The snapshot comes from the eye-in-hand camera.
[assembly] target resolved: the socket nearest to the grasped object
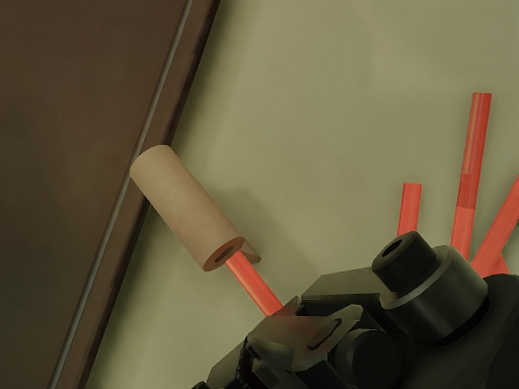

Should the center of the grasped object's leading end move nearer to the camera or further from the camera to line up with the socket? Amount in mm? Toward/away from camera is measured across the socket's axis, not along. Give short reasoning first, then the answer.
Leading end at (232, 257), socket at (224, 254)
Gap along the axis ≈ 3.2 mm
Pushed straight in, it lands at (226, 249)
Its miss has a component of 1.8 px nearer to the camera
Scale that way ≈ 0.94 px/mm
Offset = 1.8 / 0.94 = 1.9 mm
Answer: Further, 1.9 mm
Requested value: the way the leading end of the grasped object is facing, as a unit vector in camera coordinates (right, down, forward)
[-0.60, -0.71, 0.35]
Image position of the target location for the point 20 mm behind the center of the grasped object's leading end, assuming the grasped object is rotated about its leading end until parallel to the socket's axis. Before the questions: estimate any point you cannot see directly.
(270, 304)
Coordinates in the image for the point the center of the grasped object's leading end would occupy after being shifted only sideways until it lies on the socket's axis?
(229, 261)
